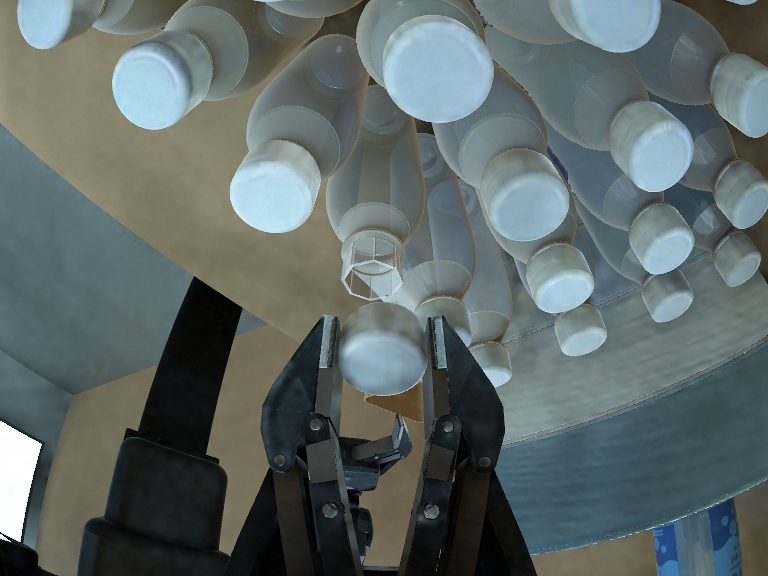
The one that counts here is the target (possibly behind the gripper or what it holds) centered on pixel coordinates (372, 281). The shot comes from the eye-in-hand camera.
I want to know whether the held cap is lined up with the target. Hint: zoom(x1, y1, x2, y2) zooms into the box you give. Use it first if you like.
zoom(300, 240, 470, 410)
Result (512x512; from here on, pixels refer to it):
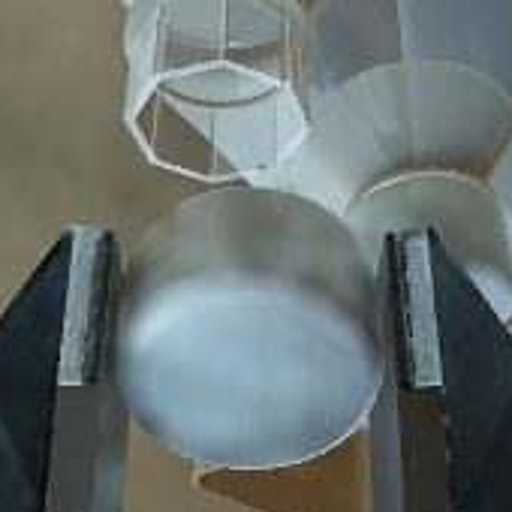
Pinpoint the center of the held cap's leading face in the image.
(250, 289)
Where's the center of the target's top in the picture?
(216, 125)
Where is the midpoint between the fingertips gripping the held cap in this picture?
(250, 298)
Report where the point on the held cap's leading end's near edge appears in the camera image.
(255, 183)
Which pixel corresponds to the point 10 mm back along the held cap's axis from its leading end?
(249, 340)
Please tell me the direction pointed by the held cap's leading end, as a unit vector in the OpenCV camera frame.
[0.01, -0.50, 0.87]
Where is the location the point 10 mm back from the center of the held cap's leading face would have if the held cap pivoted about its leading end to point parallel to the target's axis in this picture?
(249, 357)
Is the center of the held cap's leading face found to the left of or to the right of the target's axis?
Right
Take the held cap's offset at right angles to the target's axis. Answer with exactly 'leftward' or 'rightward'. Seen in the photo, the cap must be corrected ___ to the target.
leftward
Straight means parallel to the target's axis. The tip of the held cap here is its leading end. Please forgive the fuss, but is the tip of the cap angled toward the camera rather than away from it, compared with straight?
No
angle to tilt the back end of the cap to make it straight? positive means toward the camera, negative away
-19.4°
